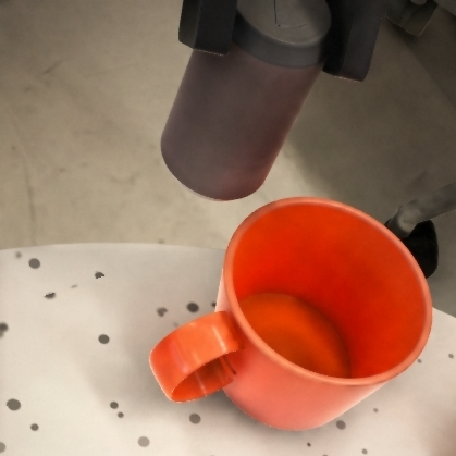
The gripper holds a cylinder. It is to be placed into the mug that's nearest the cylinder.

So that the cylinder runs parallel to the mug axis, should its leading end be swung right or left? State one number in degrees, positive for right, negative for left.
1

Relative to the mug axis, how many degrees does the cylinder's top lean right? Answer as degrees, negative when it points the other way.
1

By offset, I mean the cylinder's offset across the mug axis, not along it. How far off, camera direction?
7 mm too far from the camera.

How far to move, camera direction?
7 mm toward the camera.

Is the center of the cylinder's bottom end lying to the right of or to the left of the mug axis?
left

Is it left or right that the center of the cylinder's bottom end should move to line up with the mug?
right
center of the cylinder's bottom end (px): (210, 164)
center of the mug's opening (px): (331, 287)
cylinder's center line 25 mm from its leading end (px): (240, 97)
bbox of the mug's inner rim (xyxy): [232, 204, 425, 377]
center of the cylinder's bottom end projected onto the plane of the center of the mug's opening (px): (198, 193)
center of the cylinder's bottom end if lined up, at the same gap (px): (348, 262)
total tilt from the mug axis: 1 degree
